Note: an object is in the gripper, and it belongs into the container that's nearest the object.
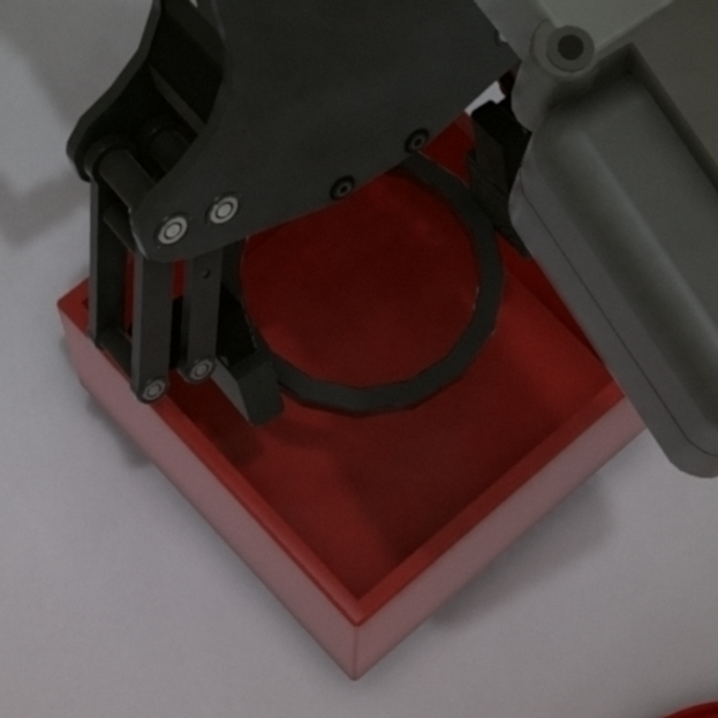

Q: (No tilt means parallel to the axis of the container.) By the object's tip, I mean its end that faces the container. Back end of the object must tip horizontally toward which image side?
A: Left

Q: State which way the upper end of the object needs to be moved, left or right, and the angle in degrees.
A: Left, 3.2 degrees

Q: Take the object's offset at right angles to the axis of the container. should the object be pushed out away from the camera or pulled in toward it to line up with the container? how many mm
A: pulled in toward the camera, 3.1 mm

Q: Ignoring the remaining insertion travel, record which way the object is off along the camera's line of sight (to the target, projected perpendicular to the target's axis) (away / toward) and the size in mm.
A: Away, 3.1 mm

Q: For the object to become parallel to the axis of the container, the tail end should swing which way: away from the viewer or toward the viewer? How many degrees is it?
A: away, 3.2°

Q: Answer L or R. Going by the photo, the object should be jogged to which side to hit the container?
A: R

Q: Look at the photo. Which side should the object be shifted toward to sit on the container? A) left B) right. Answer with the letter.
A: B
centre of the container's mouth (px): [373, 317]
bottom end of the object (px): [358, 281]
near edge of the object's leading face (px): [353, 419]
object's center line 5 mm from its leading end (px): [360, 272]
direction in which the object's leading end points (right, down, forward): [-0.03, 0.28, 0.96]
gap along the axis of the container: 10.7 mm
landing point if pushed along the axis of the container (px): [358, 302]
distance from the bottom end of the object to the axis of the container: 4.5 mm
